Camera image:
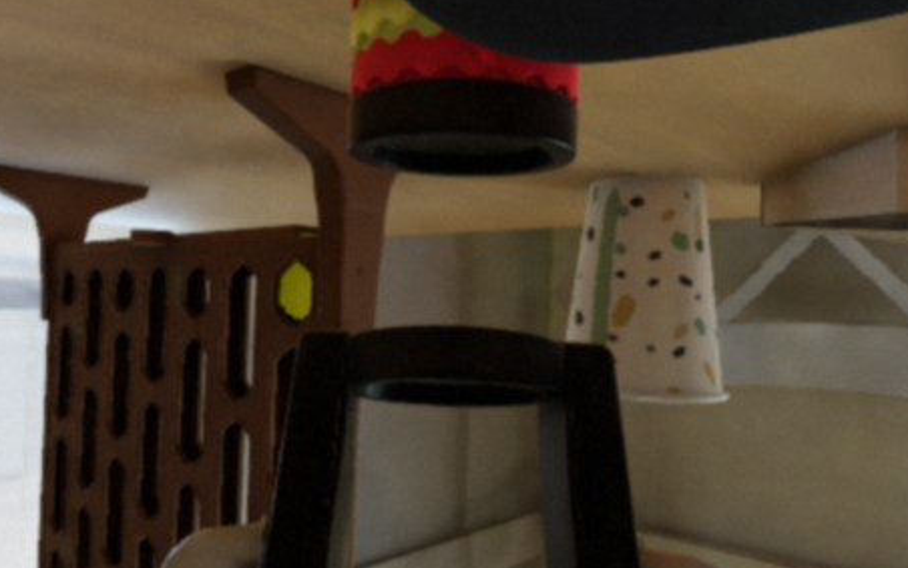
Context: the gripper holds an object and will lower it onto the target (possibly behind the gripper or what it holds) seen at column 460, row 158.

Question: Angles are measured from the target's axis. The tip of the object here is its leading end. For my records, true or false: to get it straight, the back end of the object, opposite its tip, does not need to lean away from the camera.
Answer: False

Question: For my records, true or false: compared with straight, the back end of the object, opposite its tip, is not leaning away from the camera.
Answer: True

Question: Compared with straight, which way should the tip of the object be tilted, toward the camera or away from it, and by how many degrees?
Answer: Toward the camera, 14°
